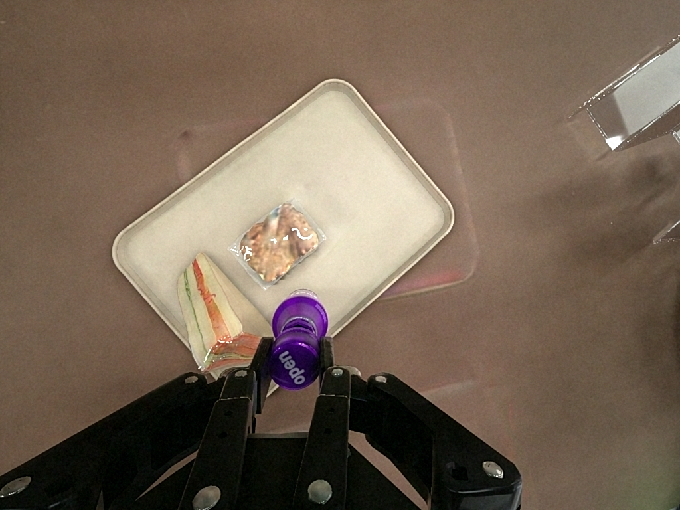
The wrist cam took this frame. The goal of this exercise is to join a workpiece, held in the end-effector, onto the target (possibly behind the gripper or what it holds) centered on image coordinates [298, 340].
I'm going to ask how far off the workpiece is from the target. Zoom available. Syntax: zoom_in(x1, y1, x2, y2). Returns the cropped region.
zoom_in(230, 310, 330, 410)
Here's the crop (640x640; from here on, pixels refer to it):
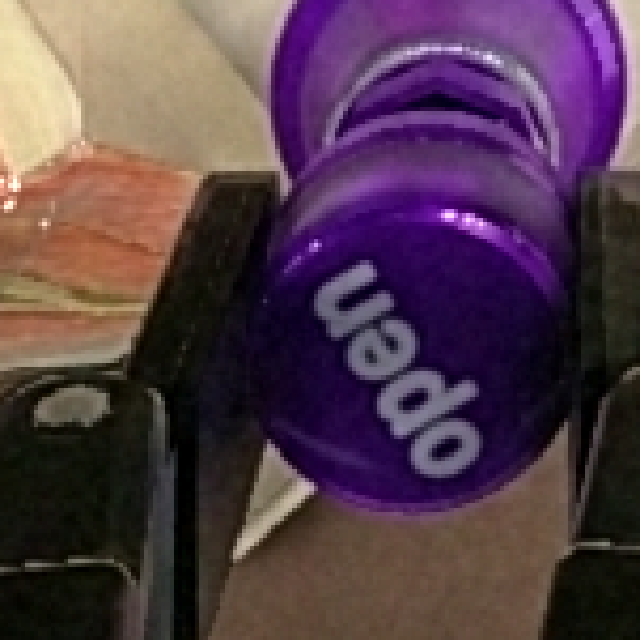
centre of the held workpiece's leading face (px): [430, 263]
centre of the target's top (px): [436, 197]
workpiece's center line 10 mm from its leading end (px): [420, 318]
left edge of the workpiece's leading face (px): [268, 265]
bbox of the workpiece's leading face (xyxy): [269, 110, 589, 413]
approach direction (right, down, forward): [-0.12, 0.07, 0.99]
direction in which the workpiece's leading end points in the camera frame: [-0.07, -0.13, 0.99]
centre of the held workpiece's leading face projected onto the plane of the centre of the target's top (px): [436, 215]
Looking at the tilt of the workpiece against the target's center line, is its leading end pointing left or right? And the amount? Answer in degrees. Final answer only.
2.7° right
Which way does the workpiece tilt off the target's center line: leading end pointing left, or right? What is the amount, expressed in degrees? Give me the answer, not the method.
2.7° right
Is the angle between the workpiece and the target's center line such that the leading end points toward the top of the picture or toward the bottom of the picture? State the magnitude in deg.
11.4° up
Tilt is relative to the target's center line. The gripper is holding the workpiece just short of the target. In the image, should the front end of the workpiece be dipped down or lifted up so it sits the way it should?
down
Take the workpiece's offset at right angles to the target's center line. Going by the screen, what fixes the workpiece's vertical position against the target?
Bring it higher
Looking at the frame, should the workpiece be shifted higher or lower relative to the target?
Higher
